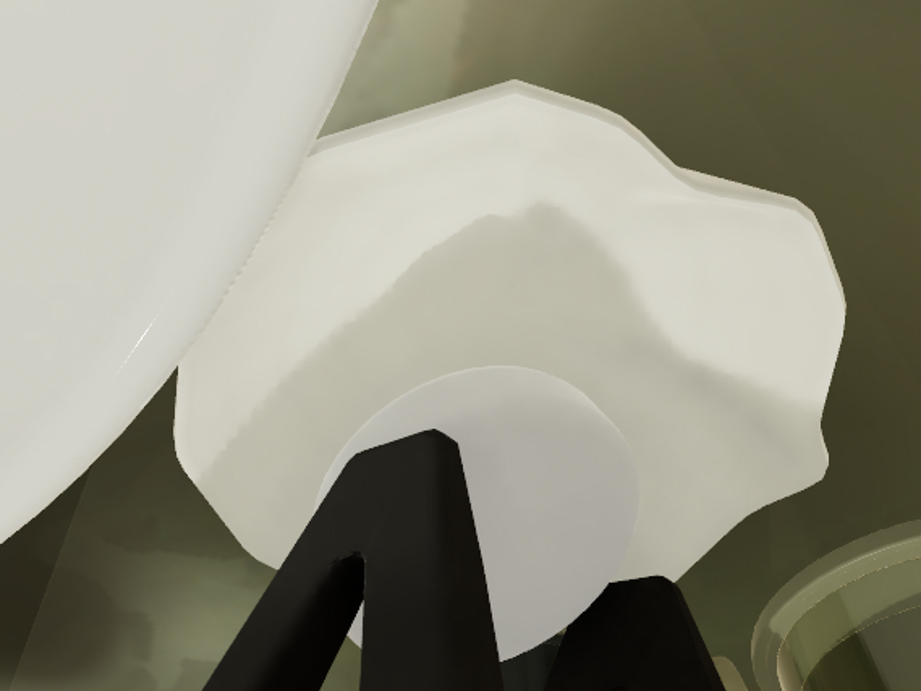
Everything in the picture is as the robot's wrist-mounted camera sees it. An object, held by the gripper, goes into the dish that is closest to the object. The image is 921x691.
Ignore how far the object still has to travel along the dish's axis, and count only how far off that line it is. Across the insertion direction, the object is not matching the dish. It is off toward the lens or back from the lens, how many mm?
Back from the lens, 3 mm.

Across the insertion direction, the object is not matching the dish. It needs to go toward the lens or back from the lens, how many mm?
Toward the lens, 3 mm.

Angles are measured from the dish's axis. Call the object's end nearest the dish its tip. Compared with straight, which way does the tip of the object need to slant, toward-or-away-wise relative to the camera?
Toward the camera

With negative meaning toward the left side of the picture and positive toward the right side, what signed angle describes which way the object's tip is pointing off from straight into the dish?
-20.5°

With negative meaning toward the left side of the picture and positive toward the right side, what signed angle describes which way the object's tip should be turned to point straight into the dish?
+20.5°

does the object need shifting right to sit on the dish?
yes
